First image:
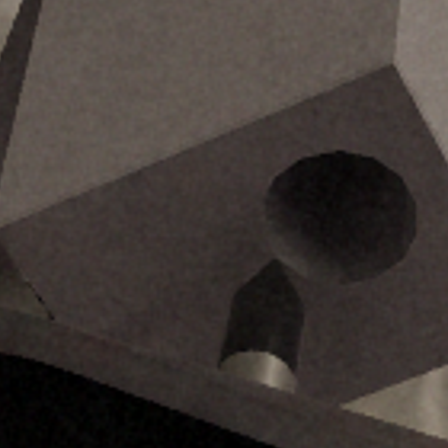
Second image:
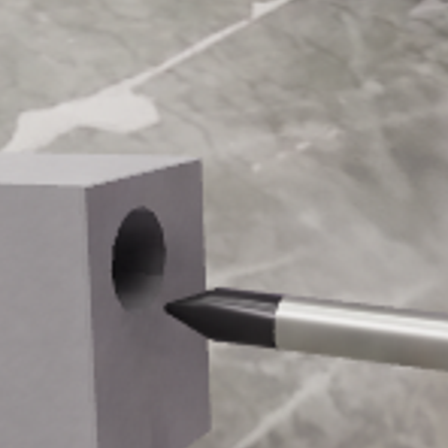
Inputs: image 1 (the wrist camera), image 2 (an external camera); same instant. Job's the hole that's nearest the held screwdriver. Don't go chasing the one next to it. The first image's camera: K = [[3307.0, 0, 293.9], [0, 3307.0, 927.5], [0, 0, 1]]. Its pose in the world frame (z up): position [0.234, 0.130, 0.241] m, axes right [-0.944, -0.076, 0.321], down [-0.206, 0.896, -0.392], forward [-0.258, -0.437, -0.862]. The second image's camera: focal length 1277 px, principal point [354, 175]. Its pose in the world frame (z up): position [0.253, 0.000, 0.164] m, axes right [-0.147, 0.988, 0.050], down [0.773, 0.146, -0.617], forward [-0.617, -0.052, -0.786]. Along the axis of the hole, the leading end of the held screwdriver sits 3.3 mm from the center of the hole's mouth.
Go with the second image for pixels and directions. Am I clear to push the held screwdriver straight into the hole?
No. Tilt the held screwdriver's back end 3° toward the top of the picture and 3° to the near side, pivoting on its leading end. Shift the held screwdriver 5.0 mm toward the top of the picture. Then slide it straight in.
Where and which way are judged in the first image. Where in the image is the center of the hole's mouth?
[339, 218]
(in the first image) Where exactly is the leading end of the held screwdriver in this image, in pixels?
[275, 263]
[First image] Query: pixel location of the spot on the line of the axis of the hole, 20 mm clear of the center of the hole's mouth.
[323, 373]
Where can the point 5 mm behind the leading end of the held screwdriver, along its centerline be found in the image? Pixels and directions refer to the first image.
[268, 305]
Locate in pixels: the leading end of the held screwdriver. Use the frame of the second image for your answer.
[166, 307]
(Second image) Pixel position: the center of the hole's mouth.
[139, 260]
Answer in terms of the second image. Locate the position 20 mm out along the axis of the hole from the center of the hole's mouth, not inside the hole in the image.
[305, 270]
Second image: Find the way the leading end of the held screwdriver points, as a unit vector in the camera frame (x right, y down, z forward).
[-0.95, -0.08, 0.30]
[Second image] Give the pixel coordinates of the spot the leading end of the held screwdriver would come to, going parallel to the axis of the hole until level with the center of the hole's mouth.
[140, 306]
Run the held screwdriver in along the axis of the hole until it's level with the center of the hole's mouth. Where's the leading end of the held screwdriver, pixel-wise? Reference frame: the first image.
[278, 239]
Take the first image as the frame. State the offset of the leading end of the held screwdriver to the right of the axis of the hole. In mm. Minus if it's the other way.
-4.4
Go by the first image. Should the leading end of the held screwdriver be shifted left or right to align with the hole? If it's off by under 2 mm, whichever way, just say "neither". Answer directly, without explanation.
Right
